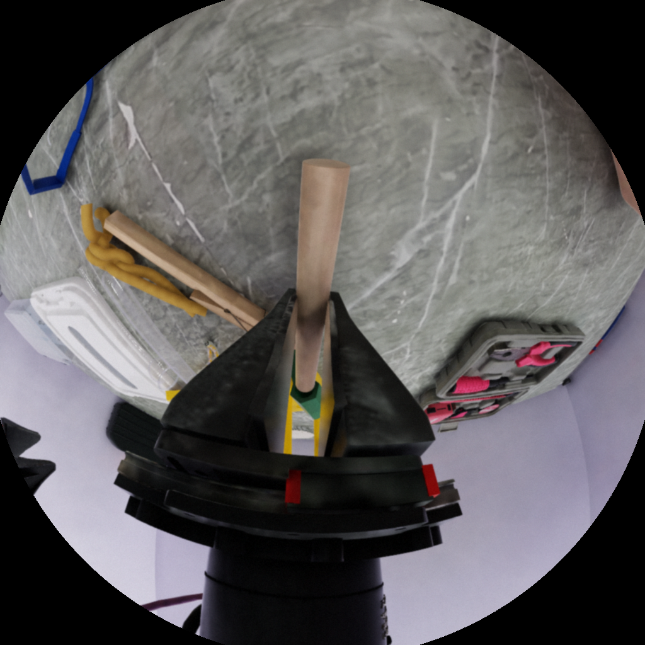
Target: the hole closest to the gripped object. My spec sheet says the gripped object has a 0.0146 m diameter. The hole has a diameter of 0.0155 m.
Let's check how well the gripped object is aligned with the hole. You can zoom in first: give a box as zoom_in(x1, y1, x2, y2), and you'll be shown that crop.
zoom_in(240, 330, 340, 430)
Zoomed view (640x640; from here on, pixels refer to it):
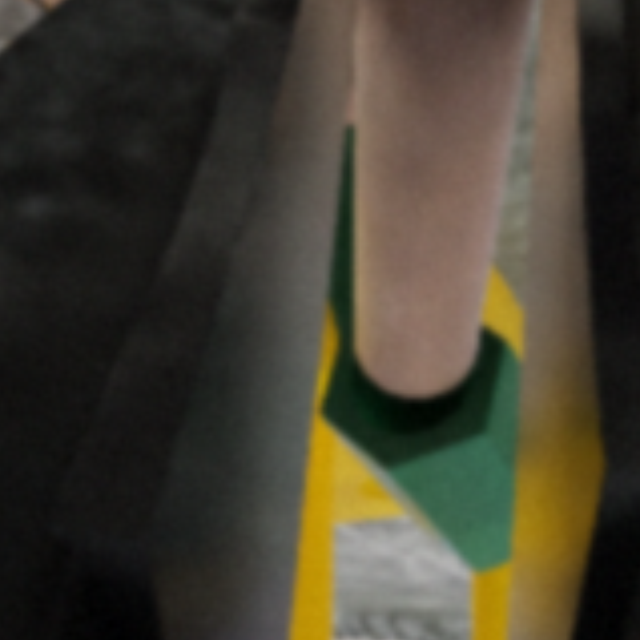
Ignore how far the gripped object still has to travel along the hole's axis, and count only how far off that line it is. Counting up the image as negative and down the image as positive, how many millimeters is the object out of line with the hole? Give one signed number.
-2.0 mm
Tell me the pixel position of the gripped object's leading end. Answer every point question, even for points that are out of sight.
(416, 342)
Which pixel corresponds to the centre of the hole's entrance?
(411, 377)
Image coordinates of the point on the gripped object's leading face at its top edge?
(418, 288)
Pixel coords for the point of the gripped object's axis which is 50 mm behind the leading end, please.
(435, 116)
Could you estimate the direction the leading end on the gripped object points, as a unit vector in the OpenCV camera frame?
[-0.10, 0.64, 0.77]
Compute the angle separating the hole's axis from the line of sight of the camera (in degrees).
30 degrees
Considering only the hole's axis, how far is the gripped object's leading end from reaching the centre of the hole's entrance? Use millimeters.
5.4 mm
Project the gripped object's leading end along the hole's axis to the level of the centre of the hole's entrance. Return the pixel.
(428, 361)
